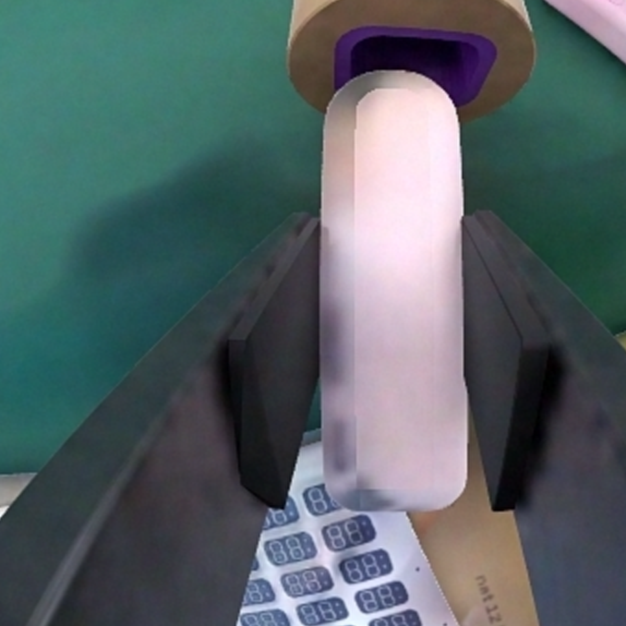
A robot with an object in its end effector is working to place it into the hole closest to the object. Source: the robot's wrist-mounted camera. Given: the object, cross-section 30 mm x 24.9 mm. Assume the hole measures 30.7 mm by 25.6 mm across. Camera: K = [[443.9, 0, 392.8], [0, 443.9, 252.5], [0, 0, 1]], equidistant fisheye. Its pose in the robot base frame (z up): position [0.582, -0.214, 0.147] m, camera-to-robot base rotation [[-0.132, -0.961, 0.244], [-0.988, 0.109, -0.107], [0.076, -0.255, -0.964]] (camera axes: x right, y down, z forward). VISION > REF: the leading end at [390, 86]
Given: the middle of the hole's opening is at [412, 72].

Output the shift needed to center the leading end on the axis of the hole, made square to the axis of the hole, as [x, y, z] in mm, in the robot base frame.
[-0.5, -5.3, 2.4]
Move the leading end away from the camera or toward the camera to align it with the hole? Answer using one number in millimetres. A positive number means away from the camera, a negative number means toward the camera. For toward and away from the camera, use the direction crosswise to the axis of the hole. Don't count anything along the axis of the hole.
-1.7
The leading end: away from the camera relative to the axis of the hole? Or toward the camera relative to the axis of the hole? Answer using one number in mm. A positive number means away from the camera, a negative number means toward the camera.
1.7
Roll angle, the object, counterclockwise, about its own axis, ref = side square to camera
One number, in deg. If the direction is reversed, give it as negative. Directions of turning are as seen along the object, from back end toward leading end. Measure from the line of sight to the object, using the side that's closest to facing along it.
-1
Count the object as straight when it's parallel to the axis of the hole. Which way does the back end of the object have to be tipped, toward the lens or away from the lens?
Toward the lens
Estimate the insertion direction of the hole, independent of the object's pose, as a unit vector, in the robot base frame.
[1.00, -0.10, 0.00]
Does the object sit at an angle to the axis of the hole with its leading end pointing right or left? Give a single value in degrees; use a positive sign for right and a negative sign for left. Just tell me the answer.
2
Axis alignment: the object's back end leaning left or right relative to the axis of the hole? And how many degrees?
Left, 2°
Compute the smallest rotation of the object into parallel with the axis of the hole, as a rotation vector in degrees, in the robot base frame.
[1, 6, 1]
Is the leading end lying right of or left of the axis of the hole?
Left
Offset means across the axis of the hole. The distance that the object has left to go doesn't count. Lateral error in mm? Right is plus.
-5.6 mm
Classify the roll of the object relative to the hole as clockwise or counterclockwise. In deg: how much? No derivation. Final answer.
Counterclockwise, 6°
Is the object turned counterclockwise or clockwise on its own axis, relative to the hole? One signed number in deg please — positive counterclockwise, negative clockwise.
6
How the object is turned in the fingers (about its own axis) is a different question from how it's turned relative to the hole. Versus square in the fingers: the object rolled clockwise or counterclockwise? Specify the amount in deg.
Clockwise, 2°
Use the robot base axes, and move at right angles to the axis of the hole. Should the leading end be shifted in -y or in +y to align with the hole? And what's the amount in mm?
-y, 5.3 mm
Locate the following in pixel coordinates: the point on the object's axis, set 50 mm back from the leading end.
[392, 293]
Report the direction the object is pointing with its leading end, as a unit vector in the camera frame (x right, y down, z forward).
[-0.01, -0.99, 0.15]
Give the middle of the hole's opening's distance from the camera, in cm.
11.2 cm
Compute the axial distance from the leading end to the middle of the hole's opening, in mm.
3.0 mm
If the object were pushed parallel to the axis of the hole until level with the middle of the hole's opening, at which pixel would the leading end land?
[390, 77]
